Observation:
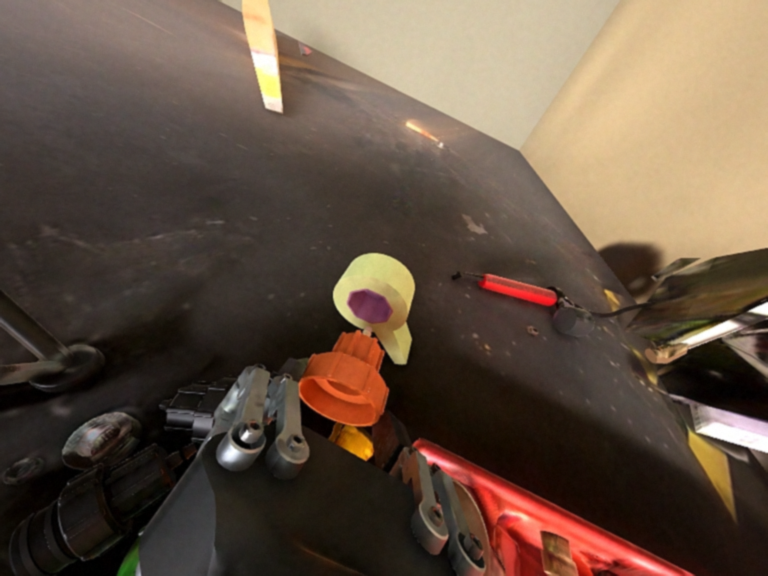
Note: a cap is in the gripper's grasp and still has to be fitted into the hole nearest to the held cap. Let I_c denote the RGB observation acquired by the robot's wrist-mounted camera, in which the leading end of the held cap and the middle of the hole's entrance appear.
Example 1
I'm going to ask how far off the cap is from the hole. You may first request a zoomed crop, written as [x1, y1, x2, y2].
[280, 250, 470, 440]
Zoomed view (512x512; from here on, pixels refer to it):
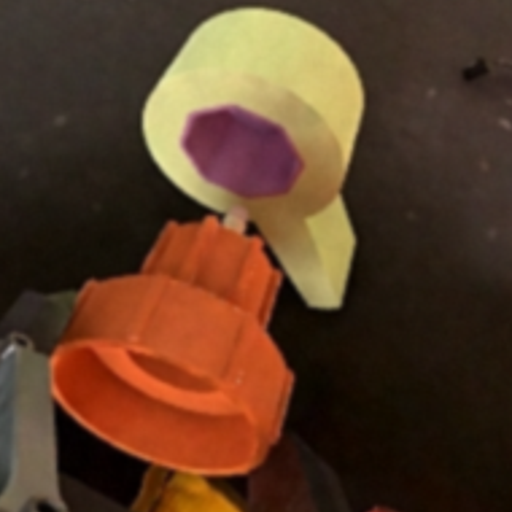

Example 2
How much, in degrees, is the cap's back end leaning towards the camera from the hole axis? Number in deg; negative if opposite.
4

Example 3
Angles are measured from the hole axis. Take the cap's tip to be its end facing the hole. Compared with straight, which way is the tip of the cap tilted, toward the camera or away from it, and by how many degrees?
Away from the camera, 4°

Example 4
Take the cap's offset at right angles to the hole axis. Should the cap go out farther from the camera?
No

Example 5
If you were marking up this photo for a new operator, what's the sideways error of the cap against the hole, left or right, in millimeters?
Right, 8.0 mm

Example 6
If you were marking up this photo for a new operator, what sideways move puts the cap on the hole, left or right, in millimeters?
Left, 8.0 mm

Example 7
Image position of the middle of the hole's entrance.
(240, 154)

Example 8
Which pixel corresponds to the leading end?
(239, 211)

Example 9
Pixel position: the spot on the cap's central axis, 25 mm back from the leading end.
(215, 269)

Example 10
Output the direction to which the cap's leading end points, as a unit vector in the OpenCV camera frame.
[0.26, -0.57, 0.78]

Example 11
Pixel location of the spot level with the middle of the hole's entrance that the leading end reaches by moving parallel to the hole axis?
(256, 173)
